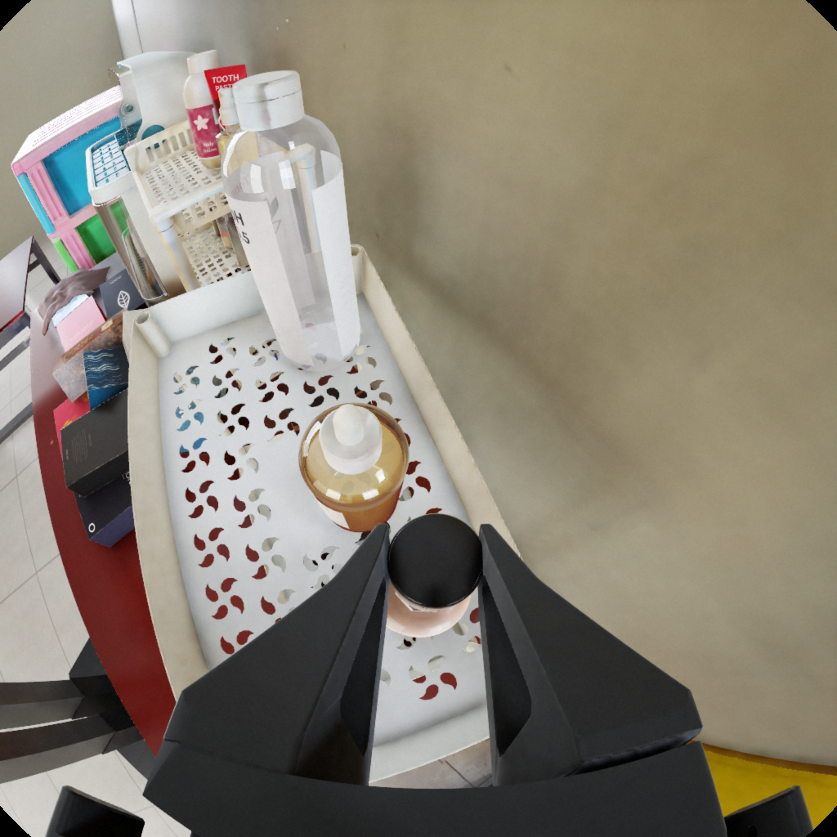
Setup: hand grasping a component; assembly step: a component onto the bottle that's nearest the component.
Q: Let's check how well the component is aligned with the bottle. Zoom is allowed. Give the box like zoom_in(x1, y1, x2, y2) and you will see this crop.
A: zoom_in(360, 500, 510, 650)
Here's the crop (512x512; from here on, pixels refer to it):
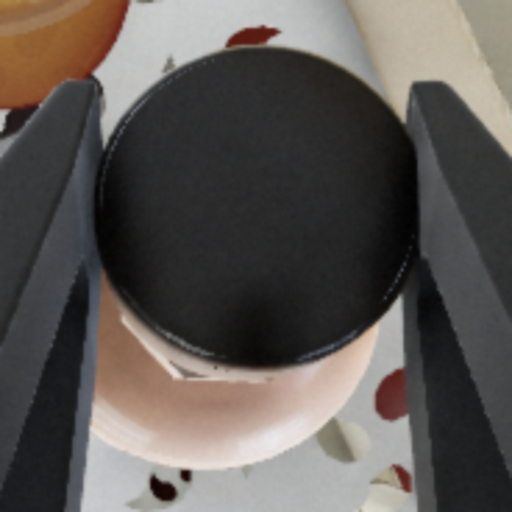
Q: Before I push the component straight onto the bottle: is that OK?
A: Not yet. Tilt the component's back end 6° right, pivoting on its leading end. Shift the component 3 mm down in the image. Then guide it straight on.
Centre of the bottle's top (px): (232, 276)
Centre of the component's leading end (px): (245, 238)
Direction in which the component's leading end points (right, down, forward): [0.02, 0.49, 0.87]
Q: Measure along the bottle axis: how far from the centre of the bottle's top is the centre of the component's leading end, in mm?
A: Can't tell exactly from nearly end-on: about 0 to 11 mm. A look from the side would help.
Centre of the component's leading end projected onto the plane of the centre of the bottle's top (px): (237, 245)
